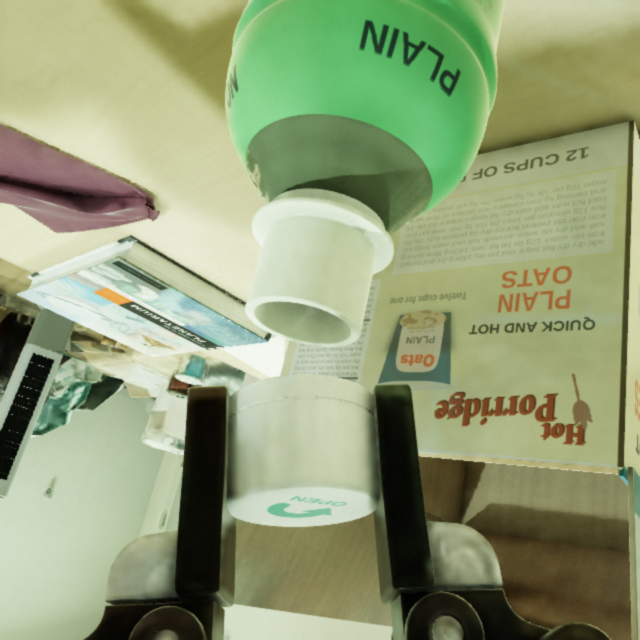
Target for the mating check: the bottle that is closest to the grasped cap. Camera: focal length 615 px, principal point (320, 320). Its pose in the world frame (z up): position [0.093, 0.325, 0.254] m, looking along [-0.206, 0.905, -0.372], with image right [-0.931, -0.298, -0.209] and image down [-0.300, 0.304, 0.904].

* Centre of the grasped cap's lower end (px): (301, 407)
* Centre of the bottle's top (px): (302, 324)
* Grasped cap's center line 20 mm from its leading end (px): (303, 505)
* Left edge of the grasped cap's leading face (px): (225, 405)
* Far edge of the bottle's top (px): (298, 343)
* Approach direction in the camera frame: [0.21, -0.90, 0.37]
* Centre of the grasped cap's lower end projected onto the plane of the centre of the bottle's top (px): (318, 331)

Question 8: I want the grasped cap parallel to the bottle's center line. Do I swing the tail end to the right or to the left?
Left

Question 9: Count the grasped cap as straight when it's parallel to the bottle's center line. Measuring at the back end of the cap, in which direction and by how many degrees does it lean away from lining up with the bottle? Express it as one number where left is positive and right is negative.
-12.9°

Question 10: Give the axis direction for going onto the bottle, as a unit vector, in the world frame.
[0.00, 0.00, -1.00]

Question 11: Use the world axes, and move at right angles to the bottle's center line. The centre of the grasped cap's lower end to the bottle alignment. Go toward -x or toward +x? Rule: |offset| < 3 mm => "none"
+x

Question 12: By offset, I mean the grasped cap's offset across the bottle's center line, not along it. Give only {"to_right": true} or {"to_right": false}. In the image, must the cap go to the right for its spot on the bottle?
{"to_right": false}

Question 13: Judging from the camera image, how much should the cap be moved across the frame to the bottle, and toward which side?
3.8 mm toward the left

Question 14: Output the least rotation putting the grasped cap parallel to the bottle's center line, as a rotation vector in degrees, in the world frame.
[-13, 10, 0]

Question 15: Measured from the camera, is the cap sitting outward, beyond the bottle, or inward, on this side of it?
Outward

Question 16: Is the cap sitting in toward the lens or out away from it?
out

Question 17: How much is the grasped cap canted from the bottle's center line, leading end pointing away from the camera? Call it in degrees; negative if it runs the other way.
10.8

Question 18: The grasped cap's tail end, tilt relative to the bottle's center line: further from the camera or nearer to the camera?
Nearer

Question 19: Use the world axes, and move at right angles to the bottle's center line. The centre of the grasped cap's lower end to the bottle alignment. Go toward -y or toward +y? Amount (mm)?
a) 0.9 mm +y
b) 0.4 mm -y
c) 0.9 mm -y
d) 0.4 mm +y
c
